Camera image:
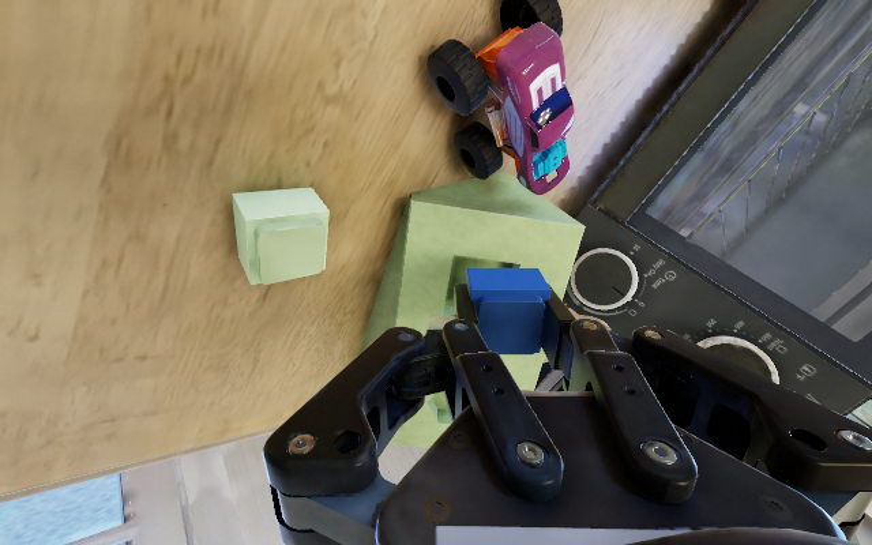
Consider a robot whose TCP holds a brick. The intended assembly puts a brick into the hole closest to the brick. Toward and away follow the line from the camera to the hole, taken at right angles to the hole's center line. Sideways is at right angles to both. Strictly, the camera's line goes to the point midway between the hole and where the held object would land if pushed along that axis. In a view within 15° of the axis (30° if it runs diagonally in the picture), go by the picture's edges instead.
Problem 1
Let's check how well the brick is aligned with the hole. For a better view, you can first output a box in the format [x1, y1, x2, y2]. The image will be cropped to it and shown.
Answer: [410, 160, 590, 340]
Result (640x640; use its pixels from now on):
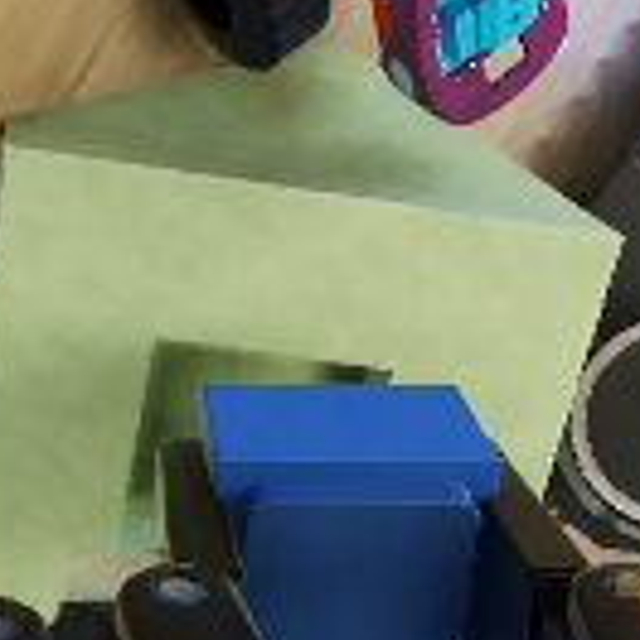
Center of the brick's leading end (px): [318, 493]
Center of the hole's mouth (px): [250, 463]
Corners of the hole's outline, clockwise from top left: [154, 337], [393, 370], [339, 579], [115, 550]
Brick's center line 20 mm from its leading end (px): [347, 581]
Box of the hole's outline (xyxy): [115, 337, 393, 579]
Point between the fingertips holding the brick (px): [319, 508]
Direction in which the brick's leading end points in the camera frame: [-0.01, -0.46, 0.89]
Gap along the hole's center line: 25.7 mm
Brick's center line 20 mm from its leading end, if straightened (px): [348, 568]
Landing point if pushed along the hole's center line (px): [288, 417]

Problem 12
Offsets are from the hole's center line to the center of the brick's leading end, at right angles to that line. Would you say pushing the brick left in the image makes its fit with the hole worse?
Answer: No

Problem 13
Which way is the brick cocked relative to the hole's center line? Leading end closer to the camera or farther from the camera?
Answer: Closer

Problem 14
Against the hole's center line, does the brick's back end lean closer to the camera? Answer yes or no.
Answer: No

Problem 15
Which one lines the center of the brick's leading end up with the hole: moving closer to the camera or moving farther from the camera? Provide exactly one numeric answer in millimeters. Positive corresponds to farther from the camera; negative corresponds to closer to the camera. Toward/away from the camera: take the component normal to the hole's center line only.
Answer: 5.3

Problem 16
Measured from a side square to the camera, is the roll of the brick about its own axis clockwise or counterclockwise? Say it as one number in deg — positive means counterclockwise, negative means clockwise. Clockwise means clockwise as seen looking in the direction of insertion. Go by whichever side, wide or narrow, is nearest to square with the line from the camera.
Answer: -20

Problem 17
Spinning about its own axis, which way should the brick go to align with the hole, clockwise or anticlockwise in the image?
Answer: It should go clockwise.

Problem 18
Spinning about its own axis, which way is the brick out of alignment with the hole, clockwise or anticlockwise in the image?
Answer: It's out anticlockwise.
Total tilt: 5°
